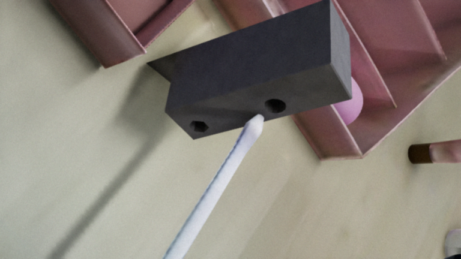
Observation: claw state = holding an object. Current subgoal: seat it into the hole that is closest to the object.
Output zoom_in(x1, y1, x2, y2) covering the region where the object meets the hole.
zoom_in(200, 80, 300, 180)
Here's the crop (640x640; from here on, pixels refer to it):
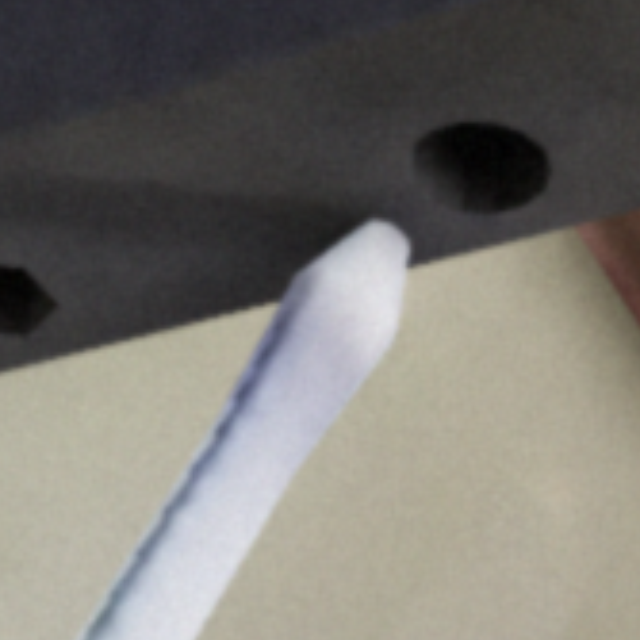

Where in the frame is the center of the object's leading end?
[385, 239]

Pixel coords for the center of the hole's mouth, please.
[478, 168]

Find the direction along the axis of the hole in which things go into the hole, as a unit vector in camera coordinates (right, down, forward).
[0.10, -0.81, 0.58]

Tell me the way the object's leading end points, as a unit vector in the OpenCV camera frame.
[0.45, -0.67, 0.59]

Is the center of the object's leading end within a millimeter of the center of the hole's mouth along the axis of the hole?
yes

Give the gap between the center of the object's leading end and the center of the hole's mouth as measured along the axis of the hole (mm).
1

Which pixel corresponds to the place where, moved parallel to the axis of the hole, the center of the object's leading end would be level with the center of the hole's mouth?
[386, 232]

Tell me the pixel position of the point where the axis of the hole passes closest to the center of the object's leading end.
[477, 176]

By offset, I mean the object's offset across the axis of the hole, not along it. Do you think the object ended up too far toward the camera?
No

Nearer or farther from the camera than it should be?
farther

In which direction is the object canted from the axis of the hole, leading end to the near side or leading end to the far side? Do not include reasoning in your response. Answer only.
far side

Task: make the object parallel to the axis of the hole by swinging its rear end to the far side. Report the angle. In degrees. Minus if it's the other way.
6

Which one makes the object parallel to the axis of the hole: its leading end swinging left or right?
left

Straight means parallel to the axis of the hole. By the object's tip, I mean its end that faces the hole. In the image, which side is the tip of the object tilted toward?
Right
